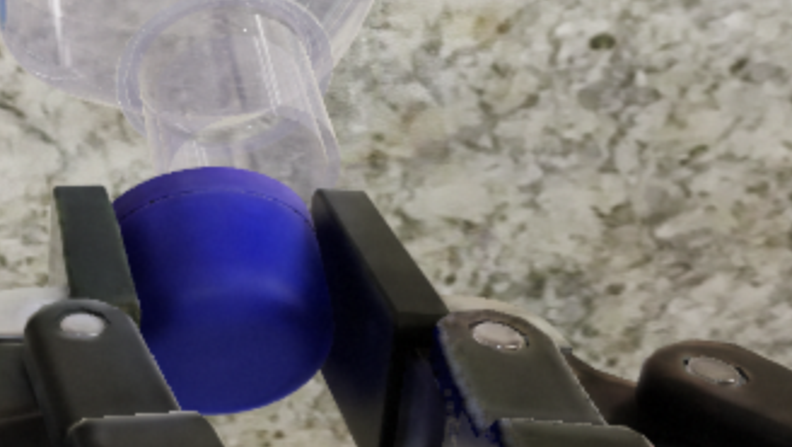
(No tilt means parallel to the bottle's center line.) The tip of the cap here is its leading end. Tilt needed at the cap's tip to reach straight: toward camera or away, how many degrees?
Away, 3.7°
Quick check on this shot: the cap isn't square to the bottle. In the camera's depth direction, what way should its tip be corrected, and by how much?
Away from the camera, 3.7°
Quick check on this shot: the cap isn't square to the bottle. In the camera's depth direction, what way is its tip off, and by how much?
Toward the camera, 3.7°
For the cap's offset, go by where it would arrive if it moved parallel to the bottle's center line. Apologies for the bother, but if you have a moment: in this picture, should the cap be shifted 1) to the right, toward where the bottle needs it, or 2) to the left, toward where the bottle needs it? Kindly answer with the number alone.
1
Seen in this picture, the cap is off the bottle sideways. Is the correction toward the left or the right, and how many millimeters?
Toward the right, 8 mm
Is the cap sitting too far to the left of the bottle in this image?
Yes
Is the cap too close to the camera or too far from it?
Too far
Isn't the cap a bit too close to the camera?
No
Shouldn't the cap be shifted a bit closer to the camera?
Yes
